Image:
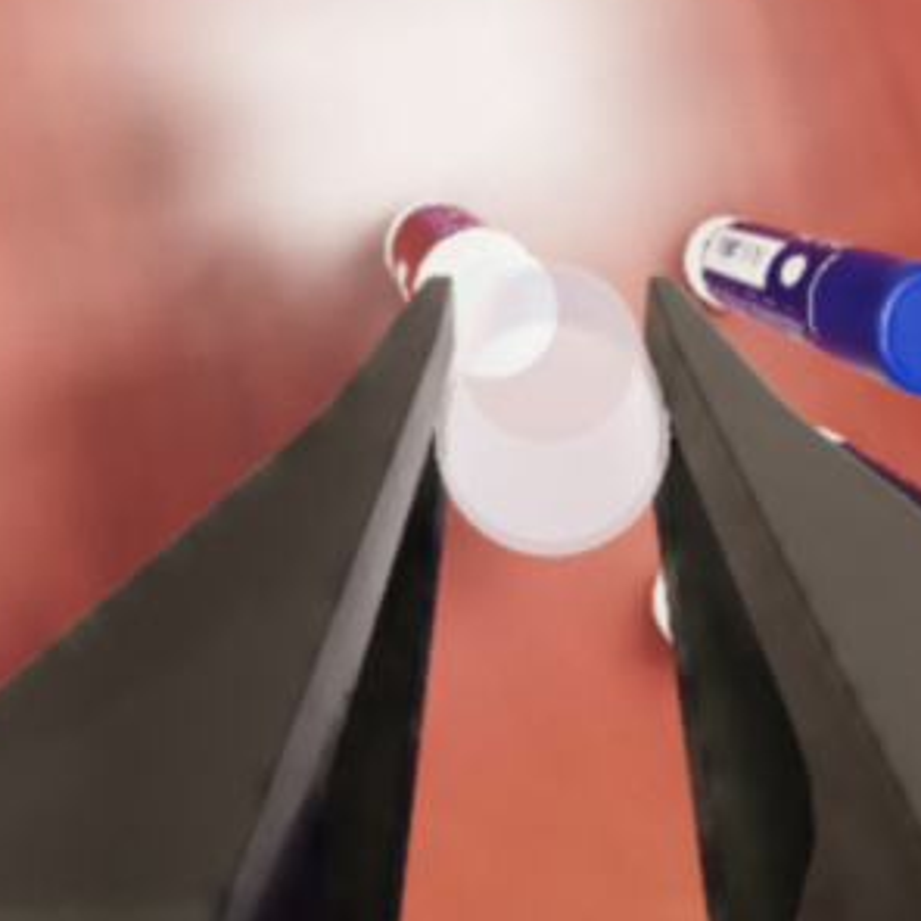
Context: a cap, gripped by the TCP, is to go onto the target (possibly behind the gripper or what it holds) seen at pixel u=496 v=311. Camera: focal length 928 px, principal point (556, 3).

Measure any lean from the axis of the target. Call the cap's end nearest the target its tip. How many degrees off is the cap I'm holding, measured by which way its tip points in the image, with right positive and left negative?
13.0°
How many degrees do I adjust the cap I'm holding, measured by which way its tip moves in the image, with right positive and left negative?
-13.0°
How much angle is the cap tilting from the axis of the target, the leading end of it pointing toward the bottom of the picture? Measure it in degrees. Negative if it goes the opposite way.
-5.8
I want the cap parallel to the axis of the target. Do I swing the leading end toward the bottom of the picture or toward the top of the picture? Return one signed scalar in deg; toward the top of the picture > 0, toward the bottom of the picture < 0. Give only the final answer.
-5.8
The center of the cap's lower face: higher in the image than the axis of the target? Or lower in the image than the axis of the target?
Higher
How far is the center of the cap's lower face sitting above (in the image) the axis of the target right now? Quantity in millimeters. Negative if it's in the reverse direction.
2
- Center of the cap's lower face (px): (548, 356)
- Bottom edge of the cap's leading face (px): (548, 451)
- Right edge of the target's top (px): (558, 308)
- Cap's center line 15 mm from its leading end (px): (551, 402)
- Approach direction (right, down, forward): [-0.25, 0.12, 0.96]
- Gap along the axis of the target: 41 mm
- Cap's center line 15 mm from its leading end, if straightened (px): (580, 387)
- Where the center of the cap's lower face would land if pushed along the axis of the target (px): (491, 299)
